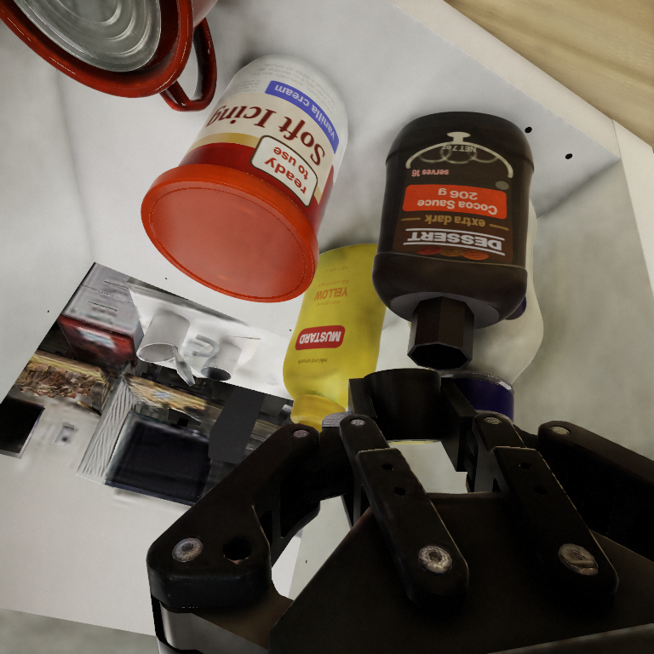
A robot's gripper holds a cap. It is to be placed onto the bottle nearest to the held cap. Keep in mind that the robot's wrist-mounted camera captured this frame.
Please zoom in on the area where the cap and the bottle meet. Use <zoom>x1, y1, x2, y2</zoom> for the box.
<zoom>330, 270, 540, 480</zoom>
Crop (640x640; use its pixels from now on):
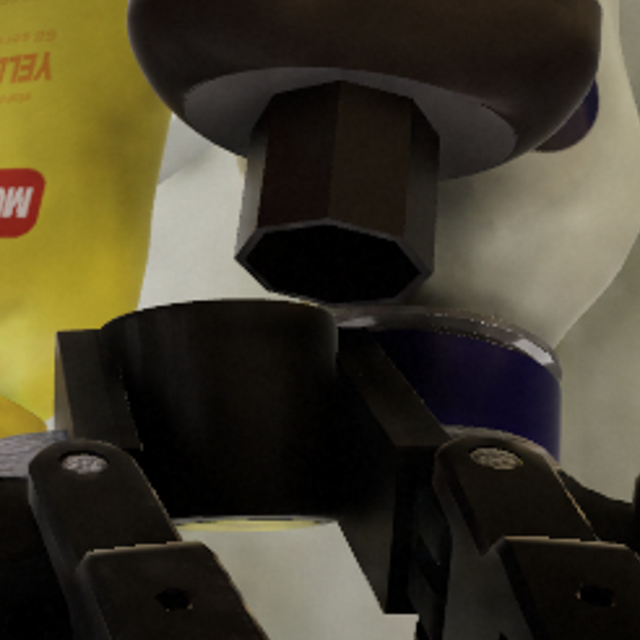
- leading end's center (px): (215, 327)
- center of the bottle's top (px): (331, 266)
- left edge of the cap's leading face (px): (99, 333)
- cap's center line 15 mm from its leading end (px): (224, 437)
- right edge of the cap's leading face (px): (335, 320)
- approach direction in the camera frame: [0.22, -0.85, 0.48]
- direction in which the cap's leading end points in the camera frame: [-0.01, -0.94, 0.35]
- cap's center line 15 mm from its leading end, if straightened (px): (200, 430)
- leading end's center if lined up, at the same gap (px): (324, 338)
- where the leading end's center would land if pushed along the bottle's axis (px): (225, 256)
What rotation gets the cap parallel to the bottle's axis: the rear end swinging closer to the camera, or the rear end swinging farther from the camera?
closer
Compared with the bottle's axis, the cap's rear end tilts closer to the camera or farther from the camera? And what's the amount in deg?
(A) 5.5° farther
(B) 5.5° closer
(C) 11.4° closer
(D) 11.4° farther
D
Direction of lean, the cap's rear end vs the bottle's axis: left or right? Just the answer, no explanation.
right
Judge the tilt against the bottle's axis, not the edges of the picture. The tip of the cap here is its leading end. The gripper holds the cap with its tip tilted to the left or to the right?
The tip is tilted to the left.
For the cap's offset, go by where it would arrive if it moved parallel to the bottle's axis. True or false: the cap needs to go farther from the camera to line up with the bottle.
False
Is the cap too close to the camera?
No.
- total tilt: 16.3°
